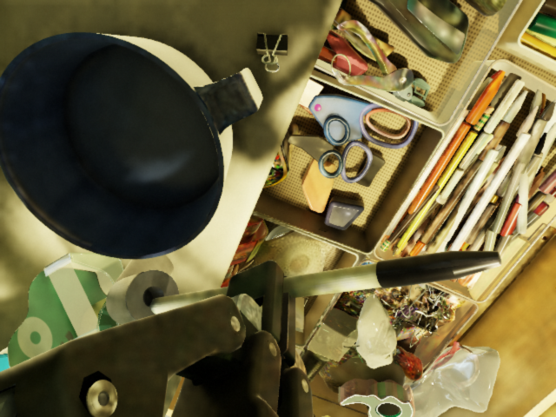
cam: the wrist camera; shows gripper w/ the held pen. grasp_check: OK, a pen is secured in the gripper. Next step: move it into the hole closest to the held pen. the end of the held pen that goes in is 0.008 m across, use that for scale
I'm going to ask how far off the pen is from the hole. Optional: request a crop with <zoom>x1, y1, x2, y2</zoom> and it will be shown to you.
<zoom>120, 260, 220, 360</zoom>
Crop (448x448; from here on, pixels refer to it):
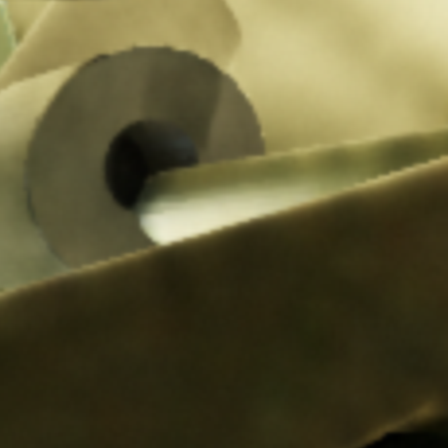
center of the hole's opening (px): [151, 166]
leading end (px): [166, 208]
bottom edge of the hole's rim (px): [156, 215]
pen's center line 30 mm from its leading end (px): [353, 181]
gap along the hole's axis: 3.5 mm
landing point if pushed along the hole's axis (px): [155, 209]
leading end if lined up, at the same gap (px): [162, 164]
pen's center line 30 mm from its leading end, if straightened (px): [274, 195]
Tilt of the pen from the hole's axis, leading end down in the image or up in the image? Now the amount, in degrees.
down, 0.1°
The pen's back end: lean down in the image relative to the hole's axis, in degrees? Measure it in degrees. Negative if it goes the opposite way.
-0.1
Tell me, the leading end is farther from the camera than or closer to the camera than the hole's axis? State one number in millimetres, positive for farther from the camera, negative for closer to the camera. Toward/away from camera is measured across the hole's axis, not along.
0.0
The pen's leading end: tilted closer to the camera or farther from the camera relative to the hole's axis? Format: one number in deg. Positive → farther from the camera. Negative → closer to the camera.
-17.5
